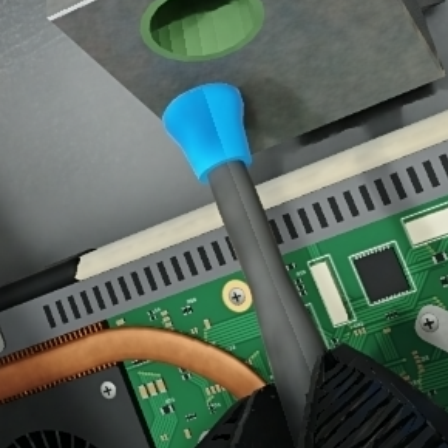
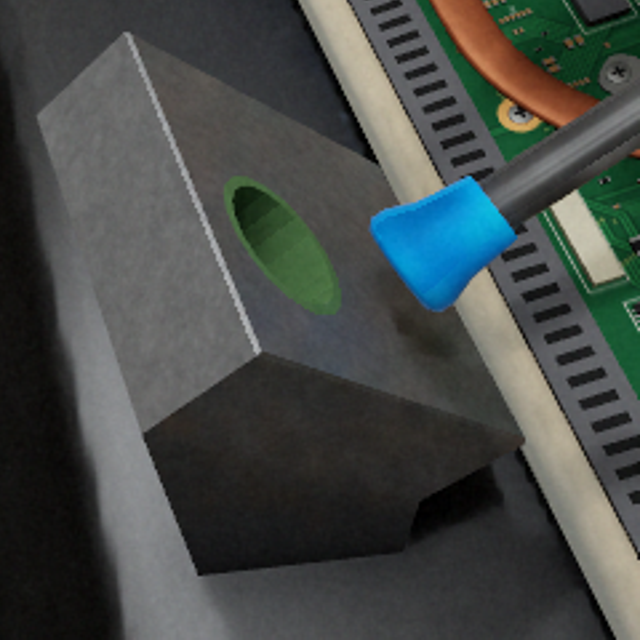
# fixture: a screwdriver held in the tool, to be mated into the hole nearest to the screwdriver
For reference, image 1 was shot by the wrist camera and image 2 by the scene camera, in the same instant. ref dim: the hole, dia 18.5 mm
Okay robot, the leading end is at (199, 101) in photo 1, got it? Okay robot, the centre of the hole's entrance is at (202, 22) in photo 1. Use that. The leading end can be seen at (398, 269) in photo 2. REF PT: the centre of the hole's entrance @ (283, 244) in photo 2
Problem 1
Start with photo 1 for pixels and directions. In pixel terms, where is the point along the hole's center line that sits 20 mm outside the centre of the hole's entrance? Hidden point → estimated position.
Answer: (220, 118)
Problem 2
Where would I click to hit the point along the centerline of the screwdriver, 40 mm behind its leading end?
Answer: (283, 320)
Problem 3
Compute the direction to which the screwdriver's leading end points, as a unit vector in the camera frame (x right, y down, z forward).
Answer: [-0.36, -0.80, 0.49]
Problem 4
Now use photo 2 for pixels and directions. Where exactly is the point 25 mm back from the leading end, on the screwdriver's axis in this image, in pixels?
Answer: (580, 150)
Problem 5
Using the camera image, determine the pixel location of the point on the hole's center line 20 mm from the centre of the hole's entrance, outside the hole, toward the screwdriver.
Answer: (411, 149)
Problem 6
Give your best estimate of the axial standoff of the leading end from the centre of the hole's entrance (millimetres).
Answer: 8.3 mm
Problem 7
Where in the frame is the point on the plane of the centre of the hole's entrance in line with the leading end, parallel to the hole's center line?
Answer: (346, 304)
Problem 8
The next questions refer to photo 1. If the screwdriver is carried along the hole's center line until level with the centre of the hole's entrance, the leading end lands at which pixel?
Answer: (192, 64)
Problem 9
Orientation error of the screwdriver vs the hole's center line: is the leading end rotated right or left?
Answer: left
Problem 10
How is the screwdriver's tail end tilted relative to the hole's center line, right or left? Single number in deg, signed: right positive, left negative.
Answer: 10.5
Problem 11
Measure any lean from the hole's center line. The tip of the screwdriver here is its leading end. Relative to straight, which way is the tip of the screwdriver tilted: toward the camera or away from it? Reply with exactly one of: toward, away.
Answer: toward
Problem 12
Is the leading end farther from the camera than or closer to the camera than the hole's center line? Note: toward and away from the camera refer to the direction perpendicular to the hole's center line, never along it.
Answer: farther
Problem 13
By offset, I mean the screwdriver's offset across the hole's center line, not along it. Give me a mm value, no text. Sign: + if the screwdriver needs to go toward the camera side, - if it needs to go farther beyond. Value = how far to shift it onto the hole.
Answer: 11.4
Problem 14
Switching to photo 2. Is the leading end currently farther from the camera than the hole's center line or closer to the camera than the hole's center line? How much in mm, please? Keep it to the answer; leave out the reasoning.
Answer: farther, 4.4 mm
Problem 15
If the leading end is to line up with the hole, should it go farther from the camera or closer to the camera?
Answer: closer
